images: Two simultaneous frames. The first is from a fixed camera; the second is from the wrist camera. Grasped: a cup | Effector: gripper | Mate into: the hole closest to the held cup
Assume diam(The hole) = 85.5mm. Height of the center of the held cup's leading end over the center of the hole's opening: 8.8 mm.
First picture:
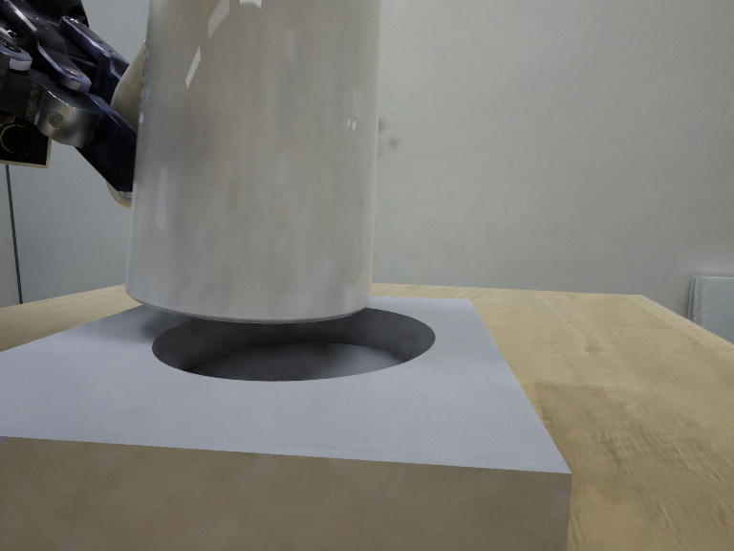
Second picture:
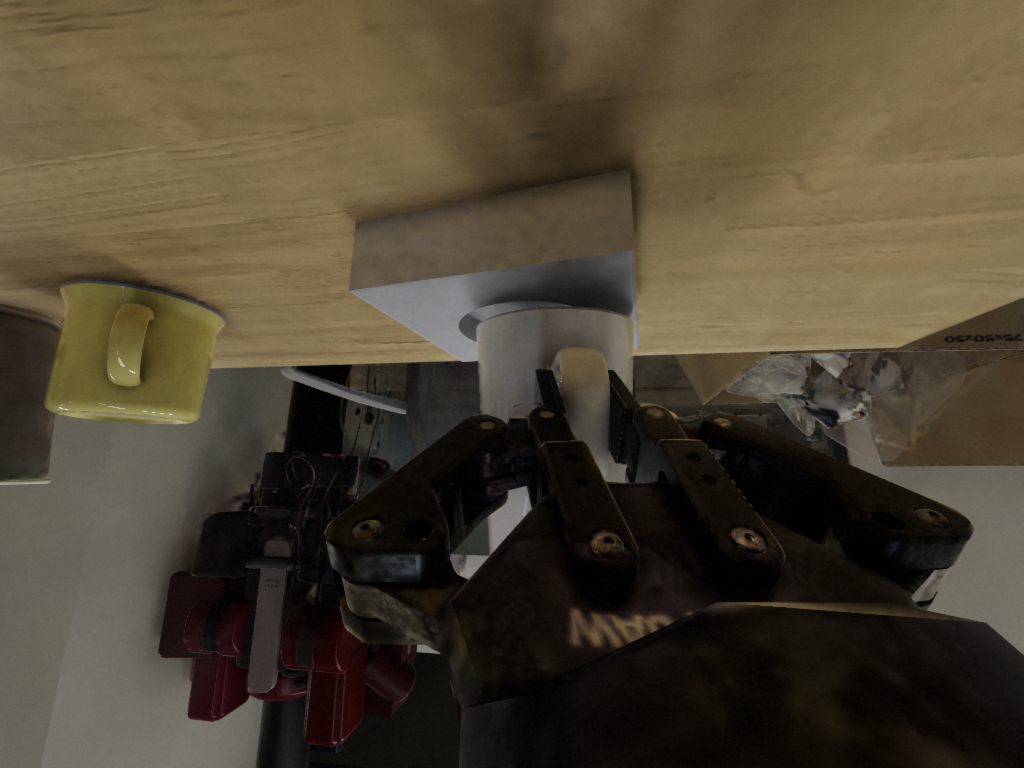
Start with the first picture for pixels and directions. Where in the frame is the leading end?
(255, 291)

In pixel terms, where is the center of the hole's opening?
(299, 331)

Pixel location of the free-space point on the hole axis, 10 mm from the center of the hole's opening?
(299, 300)

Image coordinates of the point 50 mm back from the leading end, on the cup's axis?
(264, 151)

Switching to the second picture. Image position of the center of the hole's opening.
(528, 329)

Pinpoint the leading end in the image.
(553, 328)

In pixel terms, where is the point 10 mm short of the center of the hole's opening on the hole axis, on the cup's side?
(528, 345)

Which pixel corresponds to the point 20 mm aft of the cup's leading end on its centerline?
(554, 364)

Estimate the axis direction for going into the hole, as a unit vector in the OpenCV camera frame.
[0.01, -0.98, 0.21]

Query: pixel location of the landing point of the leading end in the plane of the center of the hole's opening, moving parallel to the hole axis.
(553, 313)

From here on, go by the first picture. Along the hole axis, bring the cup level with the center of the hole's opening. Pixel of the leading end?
(256, 315)

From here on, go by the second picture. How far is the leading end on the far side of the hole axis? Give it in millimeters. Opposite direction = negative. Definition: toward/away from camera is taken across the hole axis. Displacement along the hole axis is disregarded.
-26

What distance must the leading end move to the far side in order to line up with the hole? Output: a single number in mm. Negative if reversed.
+26

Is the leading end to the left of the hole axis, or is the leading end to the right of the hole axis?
right

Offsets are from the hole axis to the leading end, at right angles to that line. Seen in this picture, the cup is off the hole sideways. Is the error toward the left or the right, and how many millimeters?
Toward the right, 15 mm

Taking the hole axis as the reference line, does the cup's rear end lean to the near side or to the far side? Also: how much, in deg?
far side, 6°

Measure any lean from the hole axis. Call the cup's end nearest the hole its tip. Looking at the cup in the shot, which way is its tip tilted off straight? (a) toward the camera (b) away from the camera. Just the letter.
a

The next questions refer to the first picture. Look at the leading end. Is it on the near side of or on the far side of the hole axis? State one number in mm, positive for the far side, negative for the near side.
+26

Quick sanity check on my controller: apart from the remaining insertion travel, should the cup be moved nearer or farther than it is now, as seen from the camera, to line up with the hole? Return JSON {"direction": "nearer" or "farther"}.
{"direction": "nearer"}
